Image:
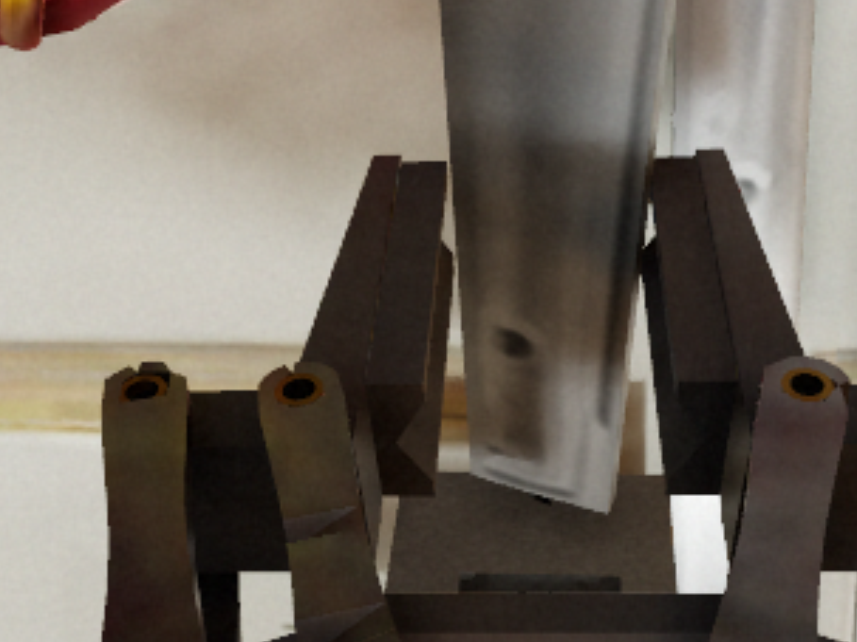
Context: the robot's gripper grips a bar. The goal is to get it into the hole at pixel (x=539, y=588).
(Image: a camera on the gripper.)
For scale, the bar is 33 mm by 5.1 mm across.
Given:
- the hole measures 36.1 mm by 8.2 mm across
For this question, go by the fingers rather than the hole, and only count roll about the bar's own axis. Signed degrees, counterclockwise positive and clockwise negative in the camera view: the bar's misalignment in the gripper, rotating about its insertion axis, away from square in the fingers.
-18.9°

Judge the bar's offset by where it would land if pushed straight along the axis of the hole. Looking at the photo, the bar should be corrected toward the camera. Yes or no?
Yes

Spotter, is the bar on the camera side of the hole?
No

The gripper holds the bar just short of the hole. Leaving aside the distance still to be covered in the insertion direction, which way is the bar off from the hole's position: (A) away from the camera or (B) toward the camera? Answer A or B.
A

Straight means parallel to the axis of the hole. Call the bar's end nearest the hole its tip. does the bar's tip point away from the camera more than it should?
yes

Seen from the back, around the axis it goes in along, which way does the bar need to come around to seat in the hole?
Counterclockwise

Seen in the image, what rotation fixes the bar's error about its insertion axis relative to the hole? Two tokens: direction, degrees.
anticlockwise 17.2
